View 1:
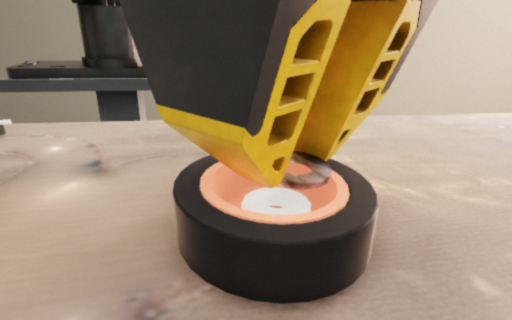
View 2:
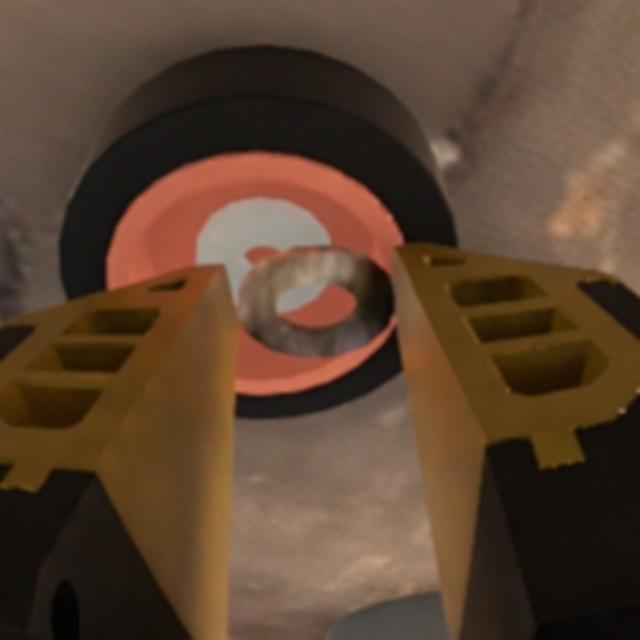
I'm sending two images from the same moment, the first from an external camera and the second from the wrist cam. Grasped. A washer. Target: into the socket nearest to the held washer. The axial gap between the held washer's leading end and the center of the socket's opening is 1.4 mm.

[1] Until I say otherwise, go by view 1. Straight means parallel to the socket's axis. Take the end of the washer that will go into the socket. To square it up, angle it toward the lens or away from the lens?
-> Toward the lens
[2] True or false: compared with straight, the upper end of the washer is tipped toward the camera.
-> True
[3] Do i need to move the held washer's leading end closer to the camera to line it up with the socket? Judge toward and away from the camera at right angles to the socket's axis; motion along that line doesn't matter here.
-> Yes
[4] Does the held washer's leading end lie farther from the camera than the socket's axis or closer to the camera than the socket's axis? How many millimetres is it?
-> 6.4 mm farther
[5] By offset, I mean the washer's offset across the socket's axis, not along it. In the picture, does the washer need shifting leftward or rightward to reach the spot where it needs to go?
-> It needs shifting leftward.
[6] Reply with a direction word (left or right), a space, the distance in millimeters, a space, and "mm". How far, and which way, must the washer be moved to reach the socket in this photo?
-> left 7.2 mm
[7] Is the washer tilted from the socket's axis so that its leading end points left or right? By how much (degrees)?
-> 3° left
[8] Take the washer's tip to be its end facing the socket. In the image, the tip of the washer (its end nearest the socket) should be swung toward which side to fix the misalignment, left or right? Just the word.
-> right
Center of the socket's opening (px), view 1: (273, 180)
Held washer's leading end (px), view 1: (294, 170)
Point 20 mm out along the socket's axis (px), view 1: (275, 125)
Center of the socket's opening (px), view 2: (257, 292)
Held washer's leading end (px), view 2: (316, 301)
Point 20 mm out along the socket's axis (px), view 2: (253, 382)
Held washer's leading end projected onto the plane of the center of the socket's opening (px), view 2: (316, 295)
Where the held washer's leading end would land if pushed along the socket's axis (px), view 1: (294, 174)
